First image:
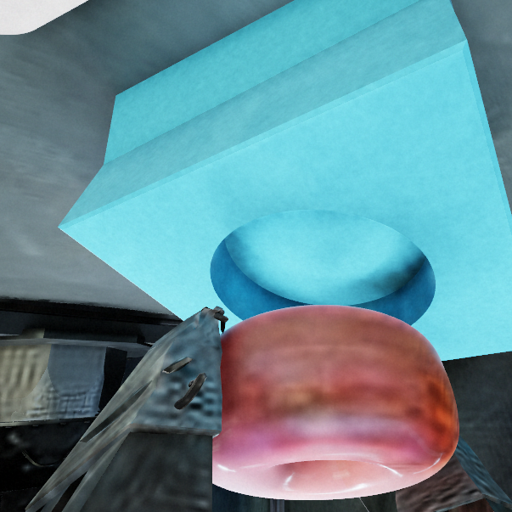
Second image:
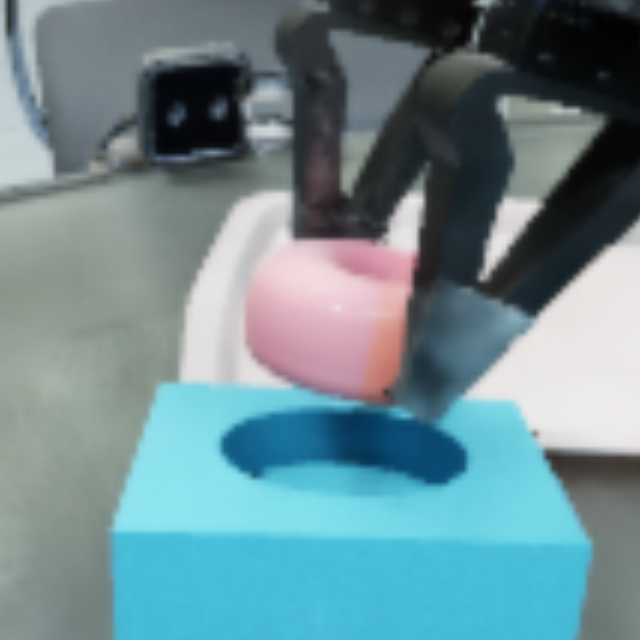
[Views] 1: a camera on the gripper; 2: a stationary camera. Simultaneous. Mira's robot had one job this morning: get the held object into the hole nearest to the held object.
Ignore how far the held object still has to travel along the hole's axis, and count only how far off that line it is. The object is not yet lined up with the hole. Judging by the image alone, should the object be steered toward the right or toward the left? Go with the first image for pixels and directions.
Toward the left
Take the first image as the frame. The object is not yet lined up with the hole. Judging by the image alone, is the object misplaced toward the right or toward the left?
Toward the right
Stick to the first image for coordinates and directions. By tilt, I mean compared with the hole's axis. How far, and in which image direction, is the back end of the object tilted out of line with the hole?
6° to the right
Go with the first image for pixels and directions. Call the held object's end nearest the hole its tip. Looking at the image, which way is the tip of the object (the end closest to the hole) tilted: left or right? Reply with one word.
left
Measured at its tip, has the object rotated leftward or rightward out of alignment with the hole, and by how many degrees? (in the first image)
Leftward, 6°
